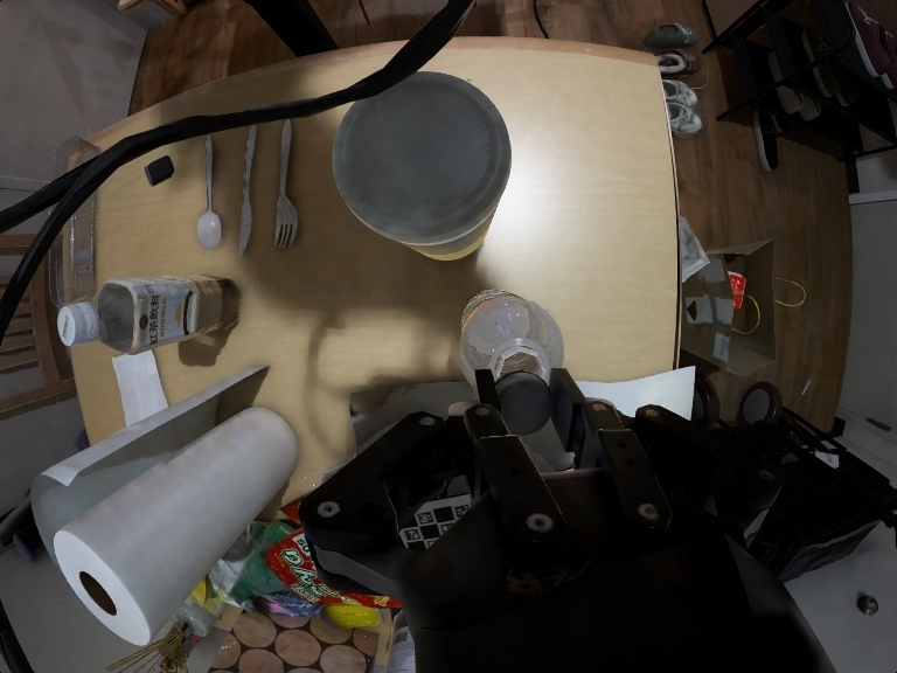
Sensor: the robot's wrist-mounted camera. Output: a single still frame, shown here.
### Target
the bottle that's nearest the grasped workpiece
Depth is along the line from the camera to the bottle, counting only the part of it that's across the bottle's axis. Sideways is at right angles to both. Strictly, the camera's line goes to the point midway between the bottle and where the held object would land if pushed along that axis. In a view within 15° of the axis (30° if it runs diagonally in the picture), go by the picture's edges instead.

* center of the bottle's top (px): (521, 373)
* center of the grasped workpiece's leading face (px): (519, 402)
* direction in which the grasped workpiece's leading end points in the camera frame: [0.00, -0.06, 1.00]
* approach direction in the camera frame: [0.05, -0.16, 0.99]
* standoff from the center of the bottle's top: 18 mm
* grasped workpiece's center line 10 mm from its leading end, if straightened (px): (522, 410)
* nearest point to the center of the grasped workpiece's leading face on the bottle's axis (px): (526, 383)

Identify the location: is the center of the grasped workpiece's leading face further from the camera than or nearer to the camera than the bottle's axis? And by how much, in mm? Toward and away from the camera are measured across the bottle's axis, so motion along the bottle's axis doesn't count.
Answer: further, 7 mm

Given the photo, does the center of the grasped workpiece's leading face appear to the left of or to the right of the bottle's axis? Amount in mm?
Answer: left, 7 mm

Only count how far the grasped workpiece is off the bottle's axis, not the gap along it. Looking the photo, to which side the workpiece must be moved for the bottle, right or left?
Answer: Right

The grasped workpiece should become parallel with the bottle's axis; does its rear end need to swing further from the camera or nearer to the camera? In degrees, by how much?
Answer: further, 4°

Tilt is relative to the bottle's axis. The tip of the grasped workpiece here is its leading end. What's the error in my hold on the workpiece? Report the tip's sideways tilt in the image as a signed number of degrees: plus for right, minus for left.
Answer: -5°

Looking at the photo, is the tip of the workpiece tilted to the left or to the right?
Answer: To the left.
